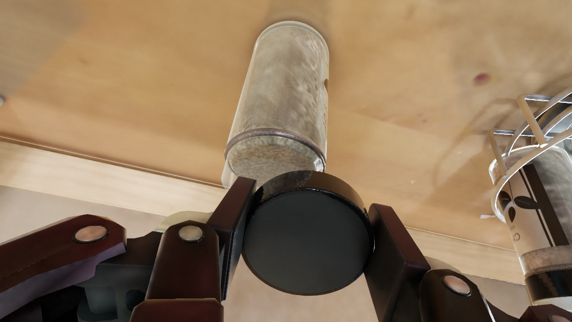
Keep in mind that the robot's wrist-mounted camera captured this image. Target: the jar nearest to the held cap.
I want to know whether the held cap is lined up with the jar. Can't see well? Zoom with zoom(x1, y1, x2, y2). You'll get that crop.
zoom(230, 22, 530, 322)
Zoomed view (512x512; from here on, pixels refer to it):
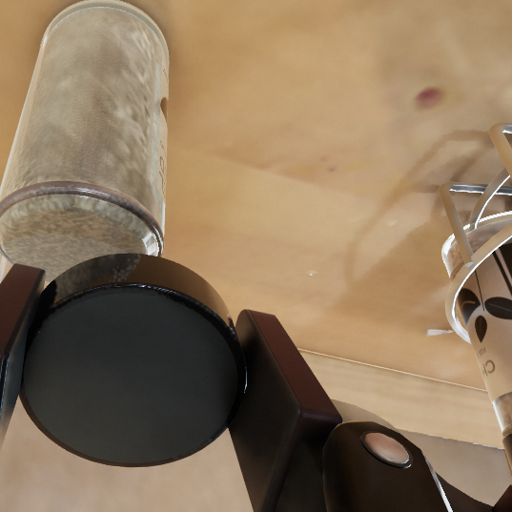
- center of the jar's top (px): (70, 284)
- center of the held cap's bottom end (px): (129, 346)
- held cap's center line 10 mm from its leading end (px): (129, 377)
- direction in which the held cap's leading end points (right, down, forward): [0.06, -0.40, 0.91]
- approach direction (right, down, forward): [0.11, -0.82, 0.56]
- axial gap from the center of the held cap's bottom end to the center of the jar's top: 14.0 mm
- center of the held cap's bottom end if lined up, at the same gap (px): (61, 340)
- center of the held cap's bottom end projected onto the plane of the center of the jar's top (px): (133, 288)
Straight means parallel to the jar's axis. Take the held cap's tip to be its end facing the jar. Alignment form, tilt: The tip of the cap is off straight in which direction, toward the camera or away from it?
The tip is off straight by 32° away from the camera.
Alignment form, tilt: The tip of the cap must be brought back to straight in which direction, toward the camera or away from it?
The tip must be brought back 32° toward the camera.
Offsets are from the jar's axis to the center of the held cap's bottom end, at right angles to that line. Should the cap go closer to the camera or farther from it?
Farther
